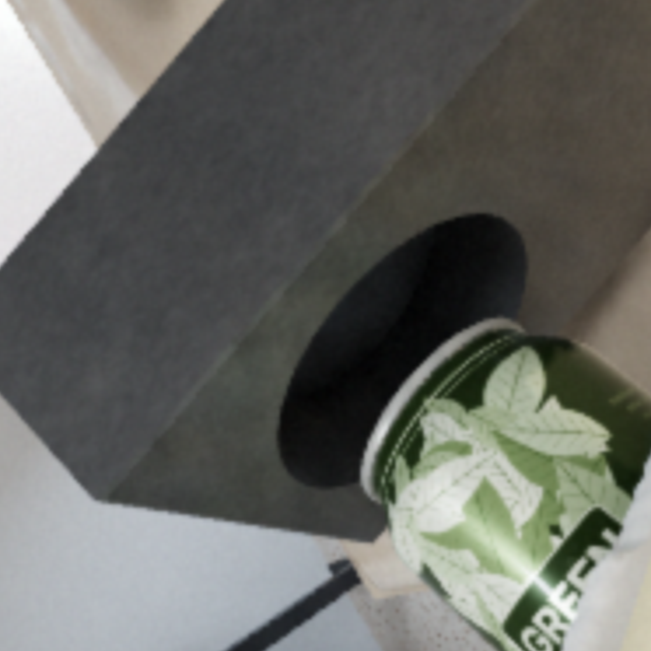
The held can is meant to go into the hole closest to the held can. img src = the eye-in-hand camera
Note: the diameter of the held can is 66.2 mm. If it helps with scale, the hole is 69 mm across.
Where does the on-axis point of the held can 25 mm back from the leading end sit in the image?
[520, 476]

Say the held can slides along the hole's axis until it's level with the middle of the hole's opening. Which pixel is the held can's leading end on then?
[437, 404]

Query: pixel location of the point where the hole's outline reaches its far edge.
[460, 406]

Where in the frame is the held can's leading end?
[445, 411]

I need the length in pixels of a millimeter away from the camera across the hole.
2.2

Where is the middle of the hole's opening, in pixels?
[415, 364]

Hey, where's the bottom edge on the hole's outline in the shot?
[308, 486]

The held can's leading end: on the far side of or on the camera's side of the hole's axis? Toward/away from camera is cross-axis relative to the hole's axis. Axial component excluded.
far side

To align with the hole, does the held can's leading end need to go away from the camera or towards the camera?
towards
